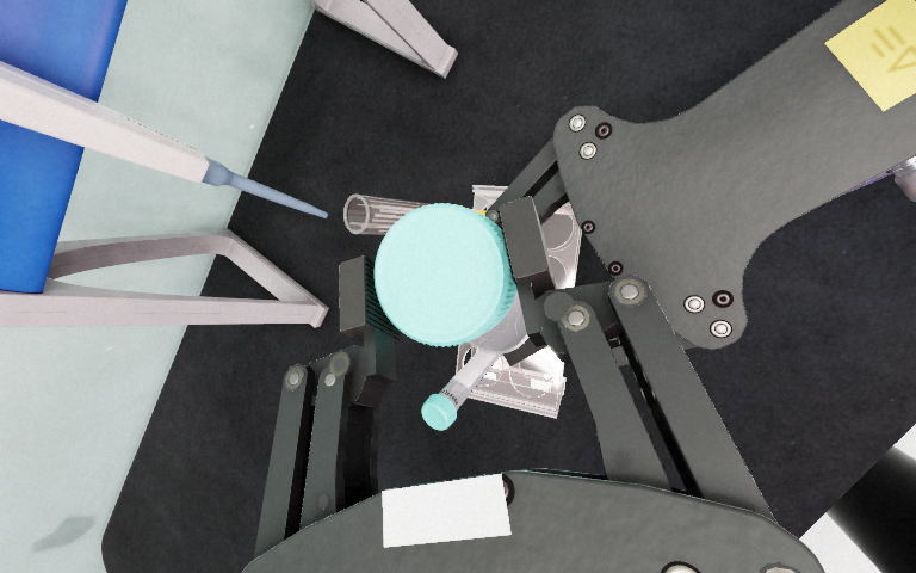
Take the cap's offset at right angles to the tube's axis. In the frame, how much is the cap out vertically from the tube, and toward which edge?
14 mm, toward the top edge
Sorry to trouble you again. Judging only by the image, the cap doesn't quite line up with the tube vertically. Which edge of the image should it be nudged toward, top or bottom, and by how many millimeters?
Bottom, 14 mm
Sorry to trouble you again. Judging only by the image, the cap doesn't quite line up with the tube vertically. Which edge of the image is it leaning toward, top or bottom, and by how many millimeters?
Top, 14 mm
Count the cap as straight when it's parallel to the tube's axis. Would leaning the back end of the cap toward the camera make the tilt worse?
Yes
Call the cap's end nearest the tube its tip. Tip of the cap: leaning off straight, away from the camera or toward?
Away
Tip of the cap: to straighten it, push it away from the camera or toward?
Toward
